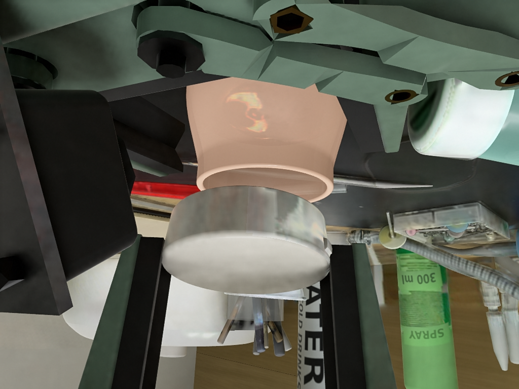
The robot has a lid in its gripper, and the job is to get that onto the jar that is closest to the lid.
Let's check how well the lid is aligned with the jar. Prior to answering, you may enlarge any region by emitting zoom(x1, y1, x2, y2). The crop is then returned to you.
zoom(70, 40, 380, 350)
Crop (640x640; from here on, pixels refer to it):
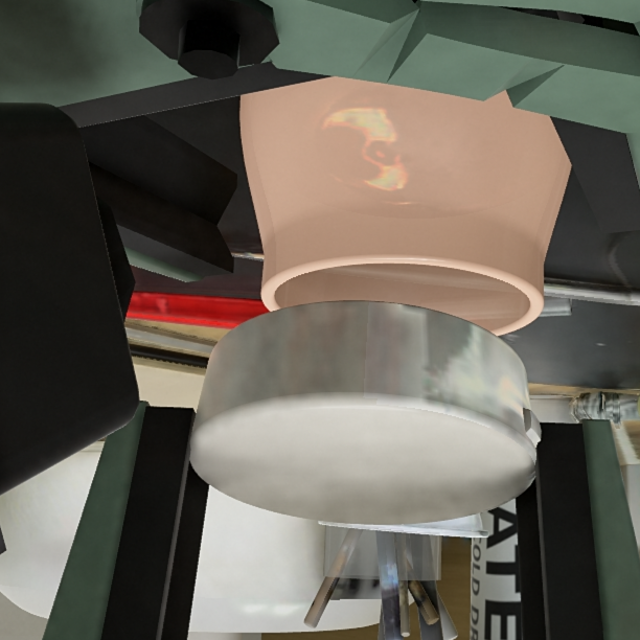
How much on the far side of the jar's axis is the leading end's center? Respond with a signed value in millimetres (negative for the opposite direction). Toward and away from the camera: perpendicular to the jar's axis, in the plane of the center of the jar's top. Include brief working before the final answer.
Leading end at (367, 382), jar at (401, 309)
Gap along the axis ≈ 12.2 mm
Pushed straight on, it lands at (371, 317)
Its miss has a component of 9.0 px further from the camera
Scale that way ≈ 1.62 px/mm
Offset = 9.0 / 1.62 = 5.6 mm
Answer: 5.6
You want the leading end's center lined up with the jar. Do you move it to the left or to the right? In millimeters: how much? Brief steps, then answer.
Leading end at (367, 382), jar at (401, 309)
Gap along the axis ≈ 12.2 mm
Pushed straight on, it lands at (371, 317)
Its miss has a component of 30.3 px to the left
Scale that way ≈ 5.54 px/mm
Offset = 30.3 / 5.54 = 5.5 mm
Answer: Right, 5.5 mm
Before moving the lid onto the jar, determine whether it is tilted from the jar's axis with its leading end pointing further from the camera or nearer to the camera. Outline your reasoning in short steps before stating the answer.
If it were straight, the lid would be seen about 78° from end-on
It's seen about 64° from end-on
Its rear end leans 78 - 64 = 14° nearer to the camera, so its leading end points further from the camera
Answer: Further
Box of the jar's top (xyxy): [260, 259, 543, 345]
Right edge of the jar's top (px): (542, 315)
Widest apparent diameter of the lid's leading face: 319 px
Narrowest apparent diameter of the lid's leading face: 142 px
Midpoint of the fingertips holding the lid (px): (366, 412)
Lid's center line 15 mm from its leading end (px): (363, 461)
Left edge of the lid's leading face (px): (210, 375)
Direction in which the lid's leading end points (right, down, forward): [0.03, -0.86, 0.51]
